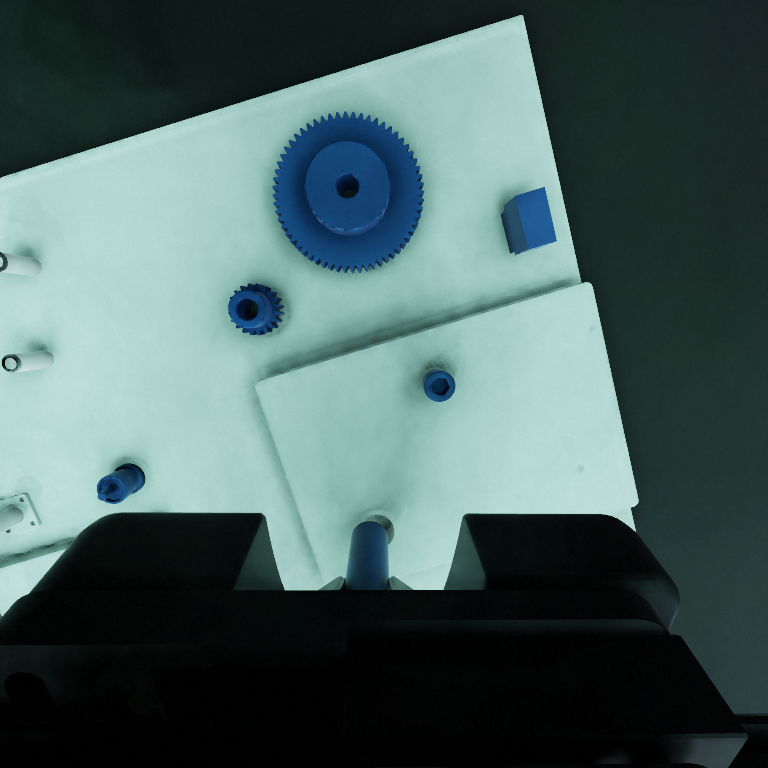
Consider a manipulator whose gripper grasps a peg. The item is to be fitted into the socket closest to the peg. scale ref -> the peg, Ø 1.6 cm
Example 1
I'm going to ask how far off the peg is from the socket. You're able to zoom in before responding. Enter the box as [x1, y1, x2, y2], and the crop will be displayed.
[310, 470, 450, 610]
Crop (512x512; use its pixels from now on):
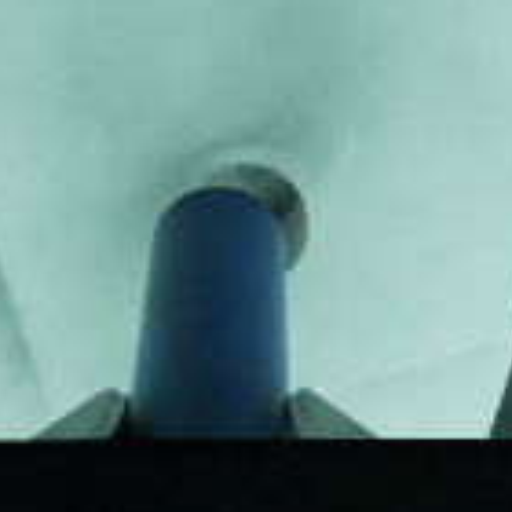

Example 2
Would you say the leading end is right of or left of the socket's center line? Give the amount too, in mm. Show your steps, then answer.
Leading end at (218, 248), socket at (240, 227)
Gap along the axis ≈ 9.0 mm
Pushed straight in, it lands at (218, 211)
Its miss has a component of 22.2 px left
Scale that way ≈ 8.03 px/mm
Offset = 22.2 / 8.03 = 2.8 mm
Final answer: left, 2.8 mm

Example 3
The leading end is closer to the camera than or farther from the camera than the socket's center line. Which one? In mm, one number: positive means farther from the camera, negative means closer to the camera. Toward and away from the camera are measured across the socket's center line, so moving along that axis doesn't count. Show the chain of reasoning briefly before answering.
Leading end at (218, 248), socket at (240, 227)
Gap along the axis ≈ 9.0 mm
Pushed straight in, it lands at (218, 211)
Its miss has a component of 16.1 px closer to the camera
Scale that way ≈ 7.51 px/mm
Offset = 16.1 / 7.51 = 2.1 mm
Final answer: -2.1
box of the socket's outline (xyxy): [173, 163, 308, 289]
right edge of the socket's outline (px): (308, 225)
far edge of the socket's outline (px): (241, 290)
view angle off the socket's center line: 28°
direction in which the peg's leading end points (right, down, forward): [-0.01, -0.15, 0.99]
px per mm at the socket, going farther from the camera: 7.5
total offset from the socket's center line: 3.5 mm
